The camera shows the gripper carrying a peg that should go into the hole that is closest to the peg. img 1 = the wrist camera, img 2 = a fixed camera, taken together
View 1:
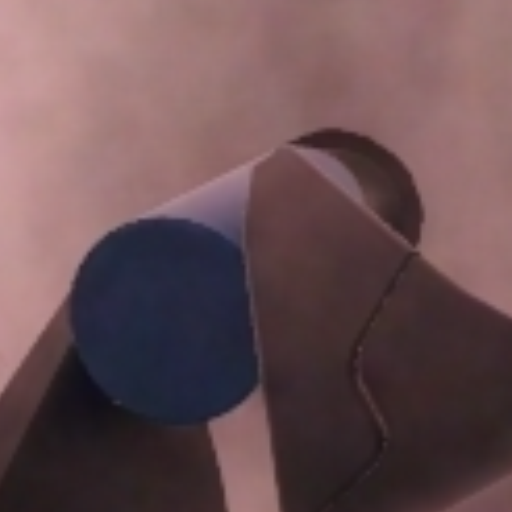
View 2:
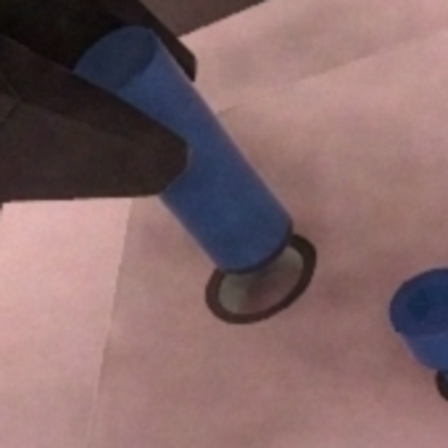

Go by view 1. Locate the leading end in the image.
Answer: [299, 214]
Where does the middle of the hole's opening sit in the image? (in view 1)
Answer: [336, 216]
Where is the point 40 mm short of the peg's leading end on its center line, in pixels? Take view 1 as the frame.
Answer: [200, 294]
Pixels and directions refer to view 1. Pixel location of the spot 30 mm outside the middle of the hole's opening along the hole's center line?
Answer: [266, 280]
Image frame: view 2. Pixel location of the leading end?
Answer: [252, 240]
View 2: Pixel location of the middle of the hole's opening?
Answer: [258, 277]
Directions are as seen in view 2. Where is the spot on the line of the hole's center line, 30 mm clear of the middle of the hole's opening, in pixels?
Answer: [181, 172]
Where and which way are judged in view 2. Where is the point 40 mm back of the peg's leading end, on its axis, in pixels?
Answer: [141, 99]
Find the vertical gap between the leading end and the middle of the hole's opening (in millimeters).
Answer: 9 mm
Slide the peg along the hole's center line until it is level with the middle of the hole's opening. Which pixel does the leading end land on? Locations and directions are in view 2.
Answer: [274, 271]
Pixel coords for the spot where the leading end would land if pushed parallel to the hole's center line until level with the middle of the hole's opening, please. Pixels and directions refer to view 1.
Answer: [318, 199]
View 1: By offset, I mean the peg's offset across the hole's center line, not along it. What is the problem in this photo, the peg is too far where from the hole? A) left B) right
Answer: A
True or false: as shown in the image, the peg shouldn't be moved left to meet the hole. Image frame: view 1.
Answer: True
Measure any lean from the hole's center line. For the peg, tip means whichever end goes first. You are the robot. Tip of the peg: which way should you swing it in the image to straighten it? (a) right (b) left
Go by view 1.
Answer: a
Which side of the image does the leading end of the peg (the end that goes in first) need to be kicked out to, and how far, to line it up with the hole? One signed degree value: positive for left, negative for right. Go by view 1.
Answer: -4°
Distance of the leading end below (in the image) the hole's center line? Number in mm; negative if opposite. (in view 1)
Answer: -2
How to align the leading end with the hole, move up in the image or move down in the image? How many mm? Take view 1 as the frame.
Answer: down, 2 mm
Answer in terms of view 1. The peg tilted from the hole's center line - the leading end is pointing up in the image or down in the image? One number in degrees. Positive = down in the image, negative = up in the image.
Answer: 3
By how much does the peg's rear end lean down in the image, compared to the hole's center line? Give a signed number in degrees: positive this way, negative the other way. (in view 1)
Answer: -3
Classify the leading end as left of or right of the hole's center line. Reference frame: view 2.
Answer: right
